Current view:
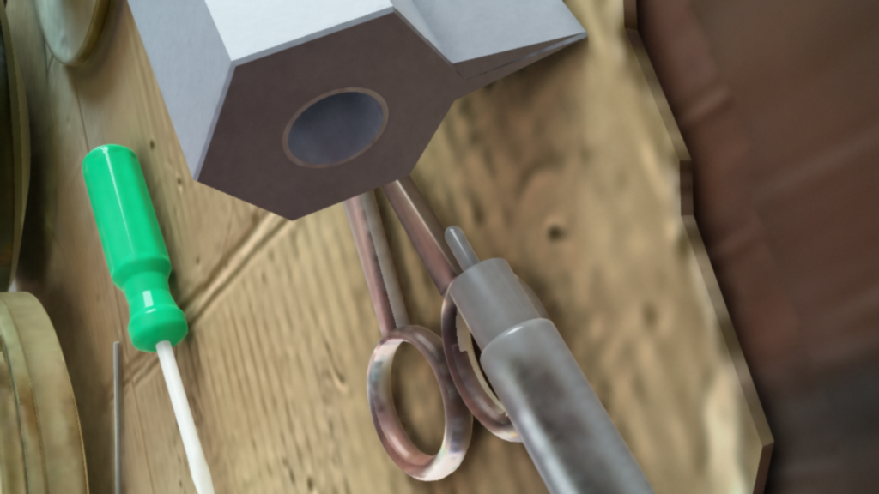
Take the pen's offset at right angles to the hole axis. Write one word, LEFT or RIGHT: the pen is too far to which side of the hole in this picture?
RIGHT
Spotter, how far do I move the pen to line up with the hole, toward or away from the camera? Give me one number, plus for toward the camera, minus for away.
+3.1 mm
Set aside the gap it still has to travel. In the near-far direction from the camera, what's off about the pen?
It's too far from the camera.
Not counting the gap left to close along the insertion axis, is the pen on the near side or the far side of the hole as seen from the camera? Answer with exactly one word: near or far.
far
